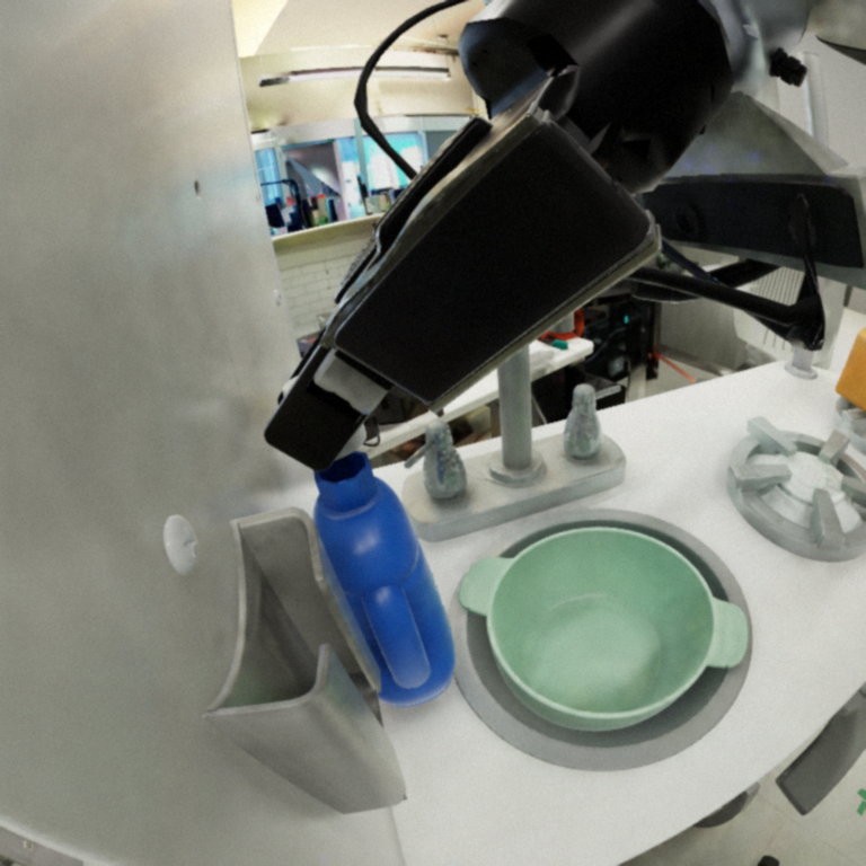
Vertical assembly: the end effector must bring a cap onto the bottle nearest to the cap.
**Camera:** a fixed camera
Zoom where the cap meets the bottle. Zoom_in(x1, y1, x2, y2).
zoom_in(260, 380, 390, 510)
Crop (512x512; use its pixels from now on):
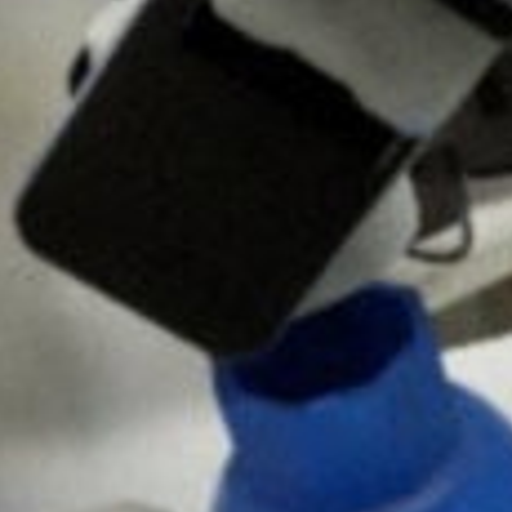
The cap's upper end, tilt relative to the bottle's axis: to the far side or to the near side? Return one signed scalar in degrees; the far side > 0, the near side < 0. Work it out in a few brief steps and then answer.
If it were straight, the cap would be seen about 61° from end-on
It's seen about 64° from end-on
Its upper end leans 64 - 61 = 3° to the far side, so its lower end points to the near side
Final answer: 3
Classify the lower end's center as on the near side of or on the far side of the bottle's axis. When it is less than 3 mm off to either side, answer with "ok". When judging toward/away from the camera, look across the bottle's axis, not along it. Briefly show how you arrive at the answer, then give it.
Lower end at (274,256), bottle at (320,341)
Gap along the axis ≈ 5.6 mm
Pushed straight on, it lands at (291,311)
Its miss has a component of 37.8 px to the far side
Scale that way ≈ 6.27 px/mm
Offset = 37.8 / 6.27 = 6.0 mm
Final answer: far side
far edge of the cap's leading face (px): (257,197)
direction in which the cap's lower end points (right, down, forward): [0.15, 0.87, 0.47]
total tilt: 3°
